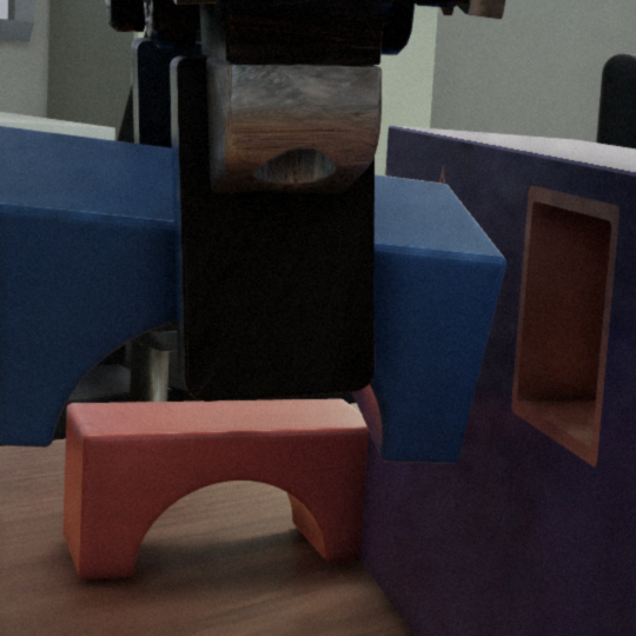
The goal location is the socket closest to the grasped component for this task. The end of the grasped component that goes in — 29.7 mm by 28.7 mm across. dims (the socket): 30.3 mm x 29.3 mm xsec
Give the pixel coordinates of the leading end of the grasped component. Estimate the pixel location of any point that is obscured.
[454, 319]
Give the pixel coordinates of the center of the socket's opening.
[560, 317]
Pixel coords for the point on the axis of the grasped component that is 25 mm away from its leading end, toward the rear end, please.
[268, 302]
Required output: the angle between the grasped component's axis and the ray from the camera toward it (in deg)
71°
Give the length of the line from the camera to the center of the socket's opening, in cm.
19.6 cm
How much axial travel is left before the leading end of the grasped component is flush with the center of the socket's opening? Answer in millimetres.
15.5 mm
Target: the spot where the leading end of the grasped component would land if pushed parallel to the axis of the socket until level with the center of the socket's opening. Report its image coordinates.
[560, 321]
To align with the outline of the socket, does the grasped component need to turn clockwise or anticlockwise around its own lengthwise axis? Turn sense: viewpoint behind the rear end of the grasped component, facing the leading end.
anticlockwise
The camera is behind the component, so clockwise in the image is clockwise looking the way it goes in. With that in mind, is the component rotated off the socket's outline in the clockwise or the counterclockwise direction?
It's rotated off in the clockwise direction.
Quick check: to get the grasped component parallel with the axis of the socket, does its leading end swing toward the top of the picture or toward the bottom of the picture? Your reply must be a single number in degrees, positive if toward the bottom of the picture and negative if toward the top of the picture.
-4
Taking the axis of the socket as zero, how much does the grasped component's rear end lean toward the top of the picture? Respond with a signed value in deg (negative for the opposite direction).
4
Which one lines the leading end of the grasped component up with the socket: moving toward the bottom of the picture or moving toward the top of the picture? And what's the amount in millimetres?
up, 0.6 mm
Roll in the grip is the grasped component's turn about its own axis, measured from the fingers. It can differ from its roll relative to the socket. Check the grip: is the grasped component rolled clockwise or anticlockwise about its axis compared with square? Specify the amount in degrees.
clockwise, 12°
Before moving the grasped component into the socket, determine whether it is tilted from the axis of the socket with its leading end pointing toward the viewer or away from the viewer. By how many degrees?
away, 2°
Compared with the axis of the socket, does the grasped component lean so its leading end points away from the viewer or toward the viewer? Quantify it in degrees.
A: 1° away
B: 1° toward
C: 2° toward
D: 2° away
D
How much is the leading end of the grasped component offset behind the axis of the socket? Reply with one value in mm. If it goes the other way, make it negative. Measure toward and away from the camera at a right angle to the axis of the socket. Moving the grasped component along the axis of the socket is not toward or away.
0.0
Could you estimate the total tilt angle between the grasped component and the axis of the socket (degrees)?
4°
